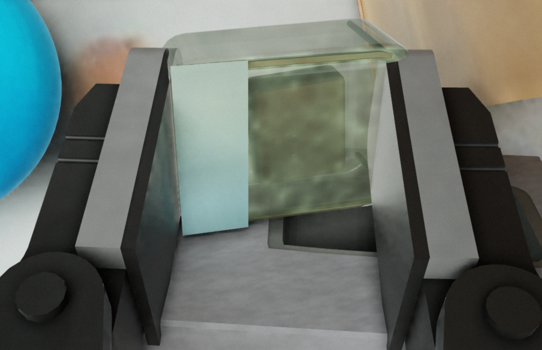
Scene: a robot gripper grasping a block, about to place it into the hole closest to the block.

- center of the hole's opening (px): (405, 216)
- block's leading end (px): (279, 204)
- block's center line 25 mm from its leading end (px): (279, 60)
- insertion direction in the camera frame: [0.00, 0.85, 0.53]
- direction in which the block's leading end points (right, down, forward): [0.04, 0.84, 0.54]
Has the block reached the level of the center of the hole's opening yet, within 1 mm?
yes
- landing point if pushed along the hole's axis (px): (278, 208)
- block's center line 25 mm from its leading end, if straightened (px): (285, 60)
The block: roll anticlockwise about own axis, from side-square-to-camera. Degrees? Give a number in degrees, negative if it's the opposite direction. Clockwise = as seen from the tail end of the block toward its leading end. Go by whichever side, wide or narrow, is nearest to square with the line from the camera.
15
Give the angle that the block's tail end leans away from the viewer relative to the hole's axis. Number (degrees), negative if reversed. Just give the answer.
-1
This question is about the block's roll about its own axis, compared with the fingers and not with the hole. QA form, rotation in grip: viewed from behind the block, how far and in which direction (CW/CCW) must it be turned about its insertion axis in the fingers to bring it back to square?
16° CW
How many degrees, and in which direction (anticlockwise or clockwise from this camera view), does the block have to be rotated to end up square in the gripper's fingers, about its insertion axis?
16°, clockwise
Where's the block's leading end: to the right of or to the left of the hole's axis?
left
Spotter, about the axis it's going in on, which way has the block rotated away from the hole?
Counterclockwise
